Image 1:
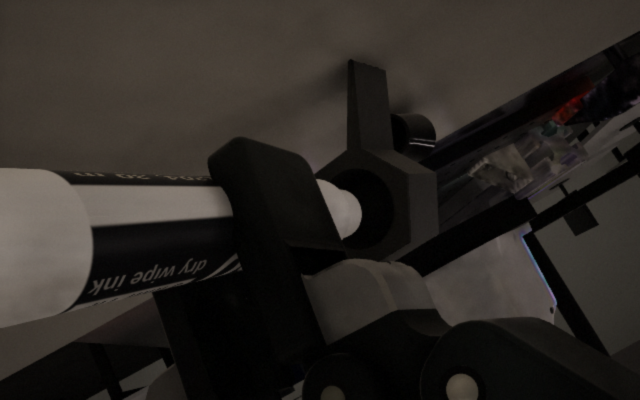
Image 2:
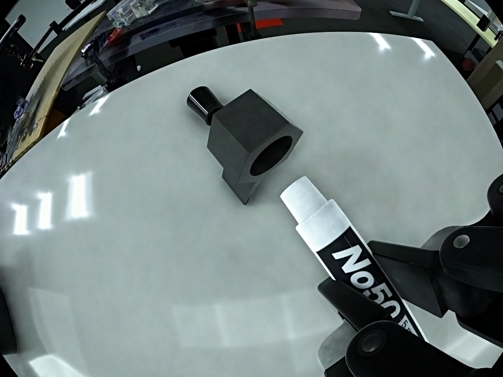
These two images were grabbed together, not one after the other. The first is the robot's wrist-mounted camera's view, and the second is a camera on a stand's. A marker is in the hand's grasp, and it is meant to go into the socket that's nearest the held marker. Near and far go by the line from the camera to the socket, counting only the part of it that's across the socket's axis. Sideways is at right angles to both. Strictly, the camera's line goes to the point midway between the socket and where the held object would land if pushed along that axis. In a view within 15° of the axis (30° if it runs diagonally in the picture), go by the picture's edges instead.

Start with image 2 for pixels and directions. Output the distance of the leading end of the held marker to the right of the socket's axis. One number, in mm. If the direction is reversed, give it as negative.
-1.8

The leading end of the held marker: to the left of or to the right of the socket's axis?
Left

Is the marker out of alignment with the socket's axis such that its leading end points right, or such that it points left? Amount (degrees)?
3.3° right

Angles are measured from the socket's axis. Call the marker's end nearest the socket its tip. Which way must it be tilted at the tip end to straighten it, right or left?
left

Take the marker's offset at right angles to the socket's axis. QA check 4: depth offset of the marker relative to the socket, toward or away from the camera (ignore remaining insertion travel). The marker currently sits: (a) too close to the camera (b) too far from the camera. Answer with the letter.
a

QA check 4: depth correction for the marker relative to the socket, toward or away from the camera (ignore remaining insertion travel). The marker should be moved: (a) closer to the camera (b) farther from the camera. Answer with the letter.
b
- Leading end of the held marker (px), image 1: [339, 213]
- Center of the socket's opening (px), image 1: [356, 209]
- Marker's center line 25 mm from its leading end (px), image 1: [289, 218]
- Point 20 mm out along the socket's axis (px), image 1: [319, 214]
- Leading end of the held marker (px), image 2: [293, 187]
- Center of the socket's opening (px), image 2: [272, 156]
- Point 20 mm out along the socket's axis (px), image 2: [306, 194]
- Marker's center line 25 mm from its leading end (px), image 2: [335, 241]
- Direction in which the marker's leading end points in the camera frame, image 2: [-0.56, -0.77, 0.30]
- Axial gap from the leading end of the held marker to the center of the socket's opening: 14.9 mm
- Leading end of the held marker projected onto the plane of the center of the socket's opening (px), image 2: [267, 158]
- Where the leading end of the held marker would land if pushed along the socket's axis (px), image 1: [365, 210]
